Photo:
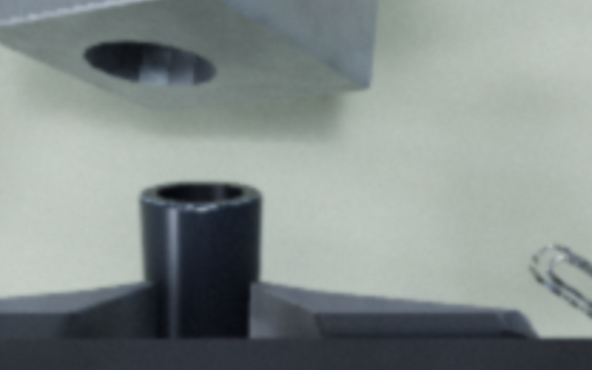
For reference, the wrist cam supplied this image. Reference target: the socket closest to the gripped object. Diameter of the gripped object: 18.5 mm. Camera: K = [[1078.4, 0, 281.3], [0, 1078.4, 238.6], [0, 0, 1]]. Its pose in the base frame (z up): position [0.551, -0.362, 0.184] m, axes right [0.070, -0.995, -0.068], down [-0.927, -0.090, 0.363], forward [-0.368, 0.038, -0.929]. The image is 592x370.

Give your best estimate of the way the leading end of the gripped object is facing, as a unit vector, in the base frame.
[0.99, 0.07, -0.12]
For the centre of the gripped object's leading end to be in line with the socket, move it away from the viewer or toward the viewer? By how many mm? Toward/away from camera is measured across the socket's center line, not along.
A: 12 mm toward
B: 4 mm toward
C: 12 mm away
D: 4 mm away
B
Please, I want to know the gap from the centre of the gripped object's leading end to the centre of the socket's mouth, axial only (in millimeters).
17 mm
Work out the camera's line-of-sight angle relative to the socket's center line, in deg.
72°
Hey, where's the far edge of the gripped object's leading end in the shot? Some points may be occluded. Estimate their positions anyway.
(196, 180)
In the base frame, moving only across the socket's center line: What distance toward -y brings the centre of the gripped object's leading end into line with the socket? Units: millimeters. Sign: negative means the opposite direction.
-9
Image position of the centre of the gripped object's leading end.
(200, 192)
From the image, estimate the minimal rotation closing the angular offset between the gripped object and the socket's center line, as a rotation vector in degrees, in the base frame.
[-2, 24, -4]
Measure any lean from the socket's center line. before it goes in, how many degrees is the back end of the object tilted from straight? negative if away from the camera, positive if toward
-23°
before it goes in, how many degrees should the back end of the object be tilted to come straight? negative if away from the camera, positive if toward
+23°
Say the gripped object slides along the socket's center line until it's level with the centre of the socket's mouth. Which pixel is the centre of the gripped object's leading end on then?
(212, 81)
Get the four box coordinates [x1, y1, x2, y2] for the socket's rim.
[83, 41, 216, 85]
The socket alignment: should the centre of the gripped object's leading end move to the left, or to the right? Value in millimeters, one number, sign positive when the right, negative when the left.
-9
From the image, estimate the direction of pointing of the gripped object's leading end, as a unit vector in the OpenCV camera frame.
[0.00, -0.97, -0.25]
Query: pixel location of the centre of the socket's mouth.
(150, 64)
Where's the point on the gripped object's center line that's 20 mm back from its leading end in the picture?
(202, 322)
